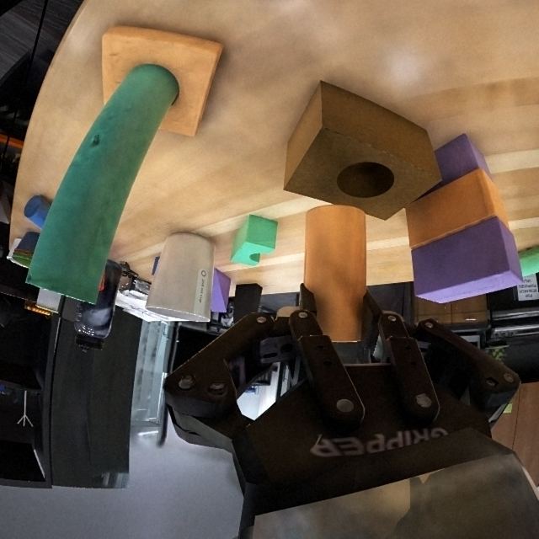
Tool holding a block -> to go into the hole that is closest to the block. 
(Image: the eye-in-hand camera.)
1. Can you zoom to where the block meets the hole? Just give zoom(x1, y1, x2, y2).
zoom(180, 120, 460, 400)
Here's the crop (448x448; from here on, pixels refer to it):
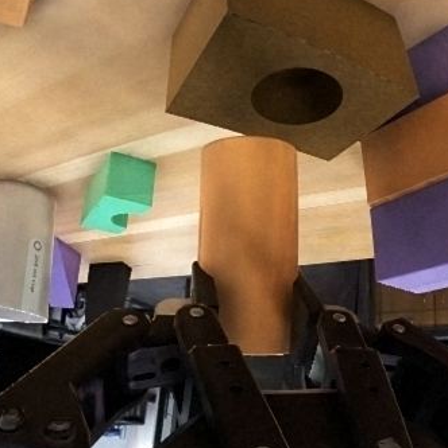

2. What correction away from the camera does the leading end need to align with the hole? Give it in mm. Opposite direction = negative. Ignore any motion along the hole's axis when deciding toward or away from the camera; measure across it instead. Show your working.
Leading end at [248, 152], hole at [297, 98]
Gap along the axis ≈ 25.2 mm
Pushed straight in, it lands at [248, 101]
Its miss has a component of 1.7 px farther from the camera
Scale that way ≈ 1.44 px/mm
Offset = 1.7 / 1.44 = 1.2 mm
Answer: -1.2

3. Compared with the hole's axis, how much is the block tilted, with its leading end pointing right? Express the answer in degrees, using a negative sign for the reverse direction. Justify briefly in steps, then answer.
Leading end at [248, 152]
50 mm back along its center line: [246, 281]
If it were straight, that would be at [247, 276]
The difference has a component of 1.9 px left
At about 2.74 px/mm, that's 1.9 / 2.74 = 0.7 mm
Its rear end leans asin(0.7 / 50) = 1° that way, so its leading end points right
Answer: 1

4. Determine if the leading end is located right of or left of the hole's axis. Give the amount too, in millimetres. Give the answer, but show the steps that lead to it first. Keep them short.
Leading end at [248, 152], hole at [297, 98]
Gap along the axis ≈ 25.2 mm
Pushed straight in, it lands at [248, 101]
Its miss has a component of 49.3 px left
Scale that way ≈ 2.38 px/mm
Offset = 49.3 / 2.38 = 20.7 mm
Answer: 20.7 mm left

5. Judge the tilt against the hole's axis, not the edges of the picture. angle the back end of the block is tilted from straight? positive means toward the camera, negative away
-12°

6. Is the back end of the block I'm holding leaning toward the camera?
No.

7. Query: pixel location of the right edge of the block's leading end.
[297, 152]

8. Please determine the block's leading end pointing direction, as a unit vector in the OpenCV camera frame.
[0.06, -0.99, 0.13]

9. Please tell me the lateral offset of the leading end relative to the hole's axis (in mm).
20.8
